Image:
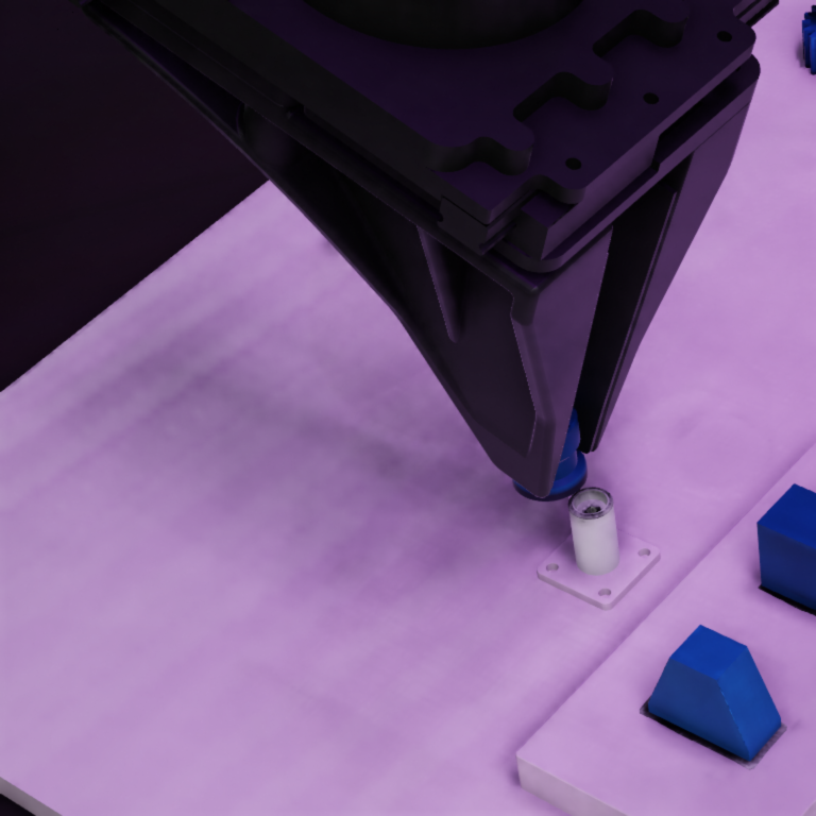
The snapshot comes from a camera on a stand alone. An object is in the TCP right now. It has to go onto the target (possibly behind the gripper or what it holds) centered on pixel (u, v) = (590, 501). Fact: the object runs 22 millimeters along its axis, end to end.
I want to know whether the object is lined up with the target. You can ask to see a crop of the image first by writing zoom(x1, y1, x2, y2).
zoom(450, 410, 650, 610)
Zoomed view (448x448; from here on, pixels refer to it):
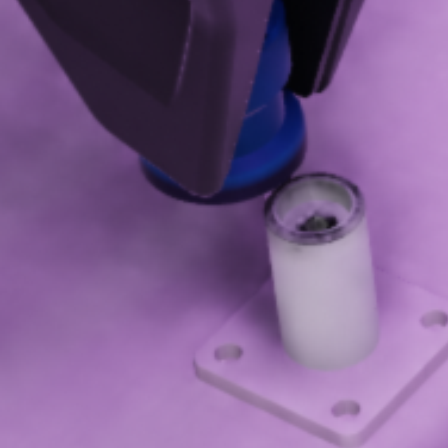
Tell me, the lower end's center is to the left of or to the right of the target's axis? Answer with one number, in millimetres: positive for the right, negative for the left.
-7
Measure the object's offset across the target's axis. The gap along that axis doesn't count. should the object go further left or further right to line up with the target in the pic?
further right
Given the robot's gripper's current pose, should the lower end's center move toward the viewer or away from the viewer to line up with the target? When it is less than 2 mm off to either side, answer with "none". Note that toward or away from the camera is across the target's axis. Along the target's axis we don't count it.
Toward
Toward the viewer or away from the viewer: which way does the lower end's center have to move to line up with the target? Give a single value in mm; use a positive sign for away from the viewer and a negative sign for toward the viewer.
-5
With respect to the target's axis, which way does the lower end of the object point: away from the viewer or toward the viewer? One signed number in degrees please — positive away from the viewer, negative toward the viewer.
-1
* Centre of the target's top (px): (314, 205)
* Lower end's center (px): (223, 151)
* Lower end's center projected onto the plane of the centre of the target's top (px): (225, 171)
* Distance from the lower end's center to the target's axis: 9 mm
